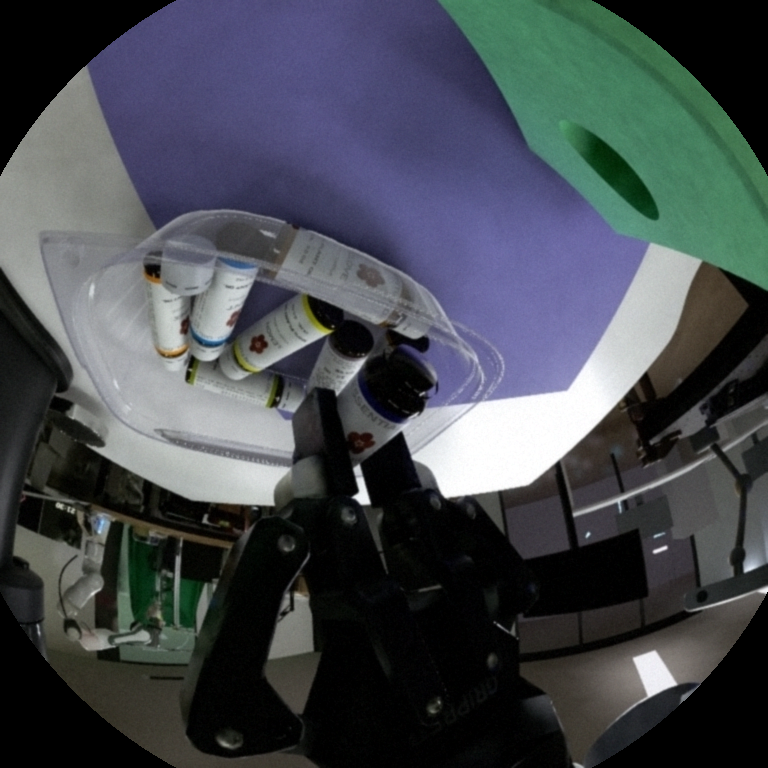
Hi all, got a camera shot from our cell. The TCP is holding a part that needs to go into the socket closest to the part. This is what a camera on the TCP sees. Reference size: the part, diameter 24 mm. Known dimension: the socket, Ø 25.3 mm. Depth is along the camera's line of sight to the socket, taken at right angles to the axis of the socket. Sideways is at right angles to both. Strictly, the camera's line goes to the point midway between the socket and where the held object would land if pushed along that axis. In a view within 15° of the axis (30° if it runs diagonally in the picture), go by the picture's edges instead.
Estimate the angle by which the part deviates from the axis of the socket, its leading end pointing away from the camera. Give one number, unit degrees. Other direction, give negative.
10
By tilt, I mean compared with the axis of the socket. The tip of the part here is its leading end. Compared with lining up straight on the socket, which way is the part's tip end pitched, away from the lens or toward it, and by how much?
Away from the lens, 10°
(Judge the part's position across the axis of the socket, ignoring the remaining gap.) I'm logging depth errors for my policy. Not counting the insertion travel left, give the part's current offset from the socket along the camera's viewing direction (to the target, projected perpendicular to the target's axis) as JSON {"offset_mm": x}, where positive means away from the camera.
{"offset_mm": 5.8}
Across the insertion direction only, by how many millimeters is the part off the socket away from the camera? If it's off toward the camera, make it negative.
+5.8 mm
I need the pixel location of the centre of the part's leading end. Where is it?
[416, 364]
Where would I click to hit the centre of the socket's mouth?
[610, 169]
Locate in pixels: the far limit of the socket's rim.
[602, 178]
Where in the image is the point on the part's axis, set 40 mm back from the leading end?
[348, 431]
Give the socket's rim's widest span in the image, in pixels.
138 px
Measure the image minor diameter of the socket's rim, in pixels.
29 px
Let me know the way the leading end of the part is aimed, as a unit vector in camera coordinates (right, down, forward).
[0.57, -0.59, -0.57]
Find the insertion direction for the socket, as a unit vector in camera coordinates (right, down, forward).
[0.49, -0.51, -0.71]
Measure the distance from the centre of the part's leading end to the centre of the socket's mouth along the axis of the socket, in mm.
71.5 mm
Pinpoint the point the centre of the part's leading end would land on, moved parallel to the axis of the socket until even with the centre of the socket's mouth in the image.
[607, 175]
